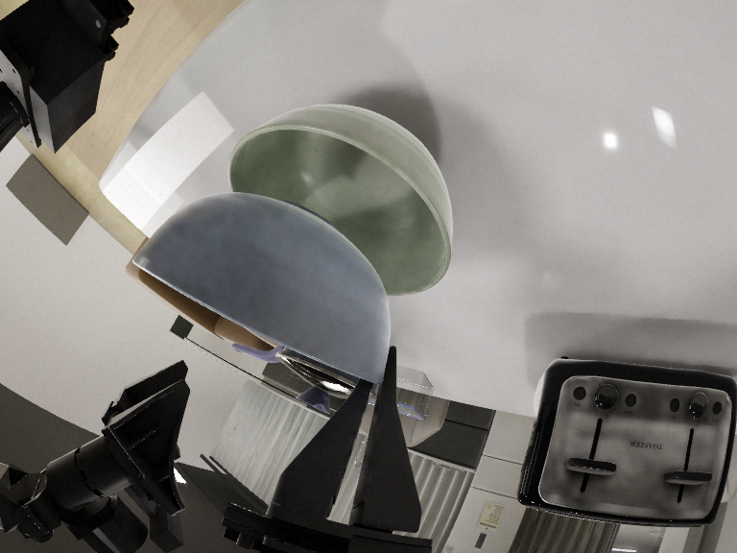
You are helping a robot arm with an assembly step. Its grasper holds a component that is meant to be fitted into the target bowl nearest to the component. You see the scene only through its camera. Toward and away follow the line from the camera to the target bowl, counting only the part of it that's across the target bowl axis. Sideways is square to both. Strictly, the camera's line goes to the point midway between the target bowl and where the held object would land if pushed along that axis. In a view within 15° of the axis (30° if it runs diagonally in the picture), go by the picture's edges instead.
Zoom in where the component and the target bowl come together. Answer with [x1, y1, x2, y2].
[100, 0, 540, 440]
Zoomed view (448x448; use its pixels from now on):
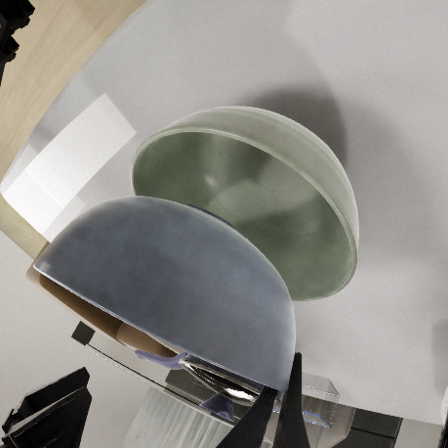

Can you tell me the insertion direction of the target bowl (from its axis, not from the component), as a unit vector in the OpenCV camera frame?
[0.37, -0.82, 0.44]

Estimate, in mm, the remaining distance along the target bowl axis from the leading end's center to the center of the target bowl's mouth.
6.2 mm

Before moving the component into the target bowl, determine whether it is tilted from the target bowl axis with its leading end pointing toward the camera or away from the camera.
Toward

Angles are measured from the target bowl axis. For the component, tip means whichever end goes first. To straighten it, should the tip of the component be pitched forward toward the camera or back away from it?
The tip should be pitched back away from the camera.

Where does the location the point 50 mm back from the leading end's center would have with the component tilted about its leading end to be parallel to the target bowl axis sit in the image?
(158, 315)

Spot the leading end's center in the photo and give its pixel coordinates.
(208, 232)

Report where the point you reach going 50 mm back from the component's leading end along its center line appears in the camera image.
(162, 320)

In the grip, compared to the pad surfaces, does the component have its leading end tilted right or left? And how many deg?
Right, 9°

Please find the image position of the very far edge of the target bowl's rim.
(207, 272)

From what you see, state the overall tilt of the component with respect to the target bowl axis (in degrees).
9°
